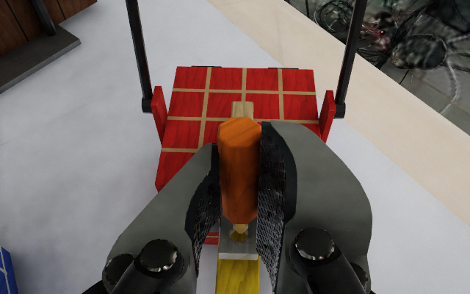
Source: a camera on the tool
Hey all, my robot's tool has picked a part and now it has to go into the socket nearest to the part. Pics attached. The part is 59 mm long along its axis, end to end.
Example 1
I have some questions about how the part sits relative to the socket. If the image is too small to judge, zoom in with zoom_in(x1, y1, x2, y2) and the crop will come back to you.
zoom_in(190, 160, 290, 260)
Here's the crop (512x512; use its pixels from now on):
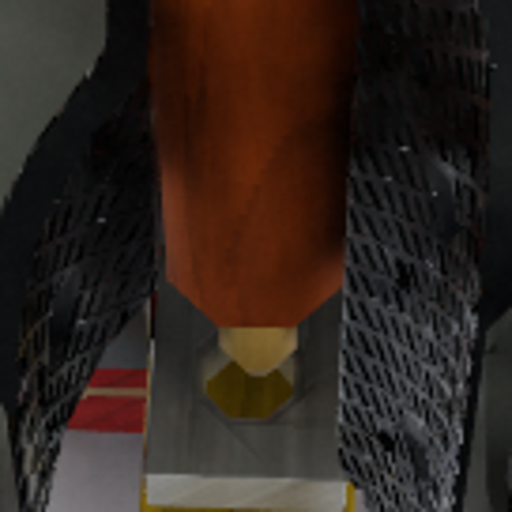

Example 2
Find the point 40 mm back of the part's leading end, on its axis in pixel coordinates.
(255, 49)

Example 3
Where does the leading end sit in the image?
(258, 358)

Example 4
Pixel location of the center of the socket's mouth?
(249, 371)

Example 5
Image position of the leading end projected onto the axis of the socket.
(249, 359)

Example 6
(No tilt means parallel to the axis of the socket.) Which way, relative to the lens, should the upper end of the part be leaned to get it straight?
Toward the lens

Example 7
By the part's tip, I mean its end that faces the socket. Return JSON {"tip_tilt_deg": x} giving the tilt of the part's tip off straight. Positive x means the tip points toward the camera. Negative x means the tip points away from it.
{"tip_tilt_deg": 6}

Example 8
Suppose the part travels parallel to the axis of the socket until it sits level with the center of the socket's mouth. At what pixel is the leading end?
(258, 370)

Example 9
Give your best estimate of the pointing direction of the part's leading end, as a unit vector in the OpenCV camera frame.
[0.02, 0.66, 0.75]

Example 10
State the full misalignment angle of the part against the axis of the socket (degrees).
6°
